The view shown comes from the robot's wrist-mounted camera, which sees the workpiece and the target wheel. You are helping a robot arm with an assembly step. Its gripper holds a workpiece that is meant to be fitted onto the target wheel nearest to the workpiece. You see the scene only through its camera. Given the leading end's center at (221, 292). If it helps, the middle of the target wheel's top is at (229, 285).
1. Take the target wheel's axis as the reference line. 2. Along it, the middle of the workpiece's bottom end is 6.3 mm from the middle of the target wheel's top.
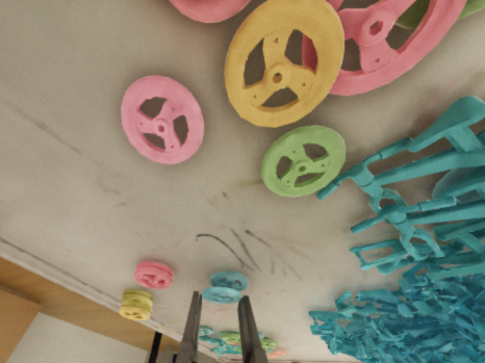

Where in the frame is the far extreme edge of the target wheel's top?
(228, 293)
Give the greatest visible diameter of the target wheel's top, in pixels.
38
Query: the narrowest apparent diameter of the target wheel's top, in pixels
17
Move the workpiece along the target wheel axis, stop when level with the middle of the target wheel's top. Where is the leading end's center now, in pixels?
(221, 284)
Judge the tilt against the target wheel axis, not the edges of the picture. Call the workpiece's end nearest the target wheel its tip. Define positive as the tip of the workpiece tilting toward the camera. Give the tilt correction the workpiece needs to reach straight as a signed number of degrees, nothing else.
-6
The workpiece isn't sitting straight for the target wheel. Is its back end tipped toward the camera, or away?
Away
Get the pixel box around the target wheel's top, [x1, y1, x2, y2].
[210, 275, 248, 293]
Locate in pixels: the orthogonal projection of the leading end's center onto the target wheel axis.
(229, 292)
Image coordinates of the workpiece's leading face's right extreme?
(241, 293)
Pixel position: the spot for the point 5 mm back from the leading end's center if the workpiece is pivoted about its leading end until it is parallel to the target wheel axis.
(220, 298)
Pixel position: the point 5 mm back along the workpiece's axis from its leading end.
(220, 299)
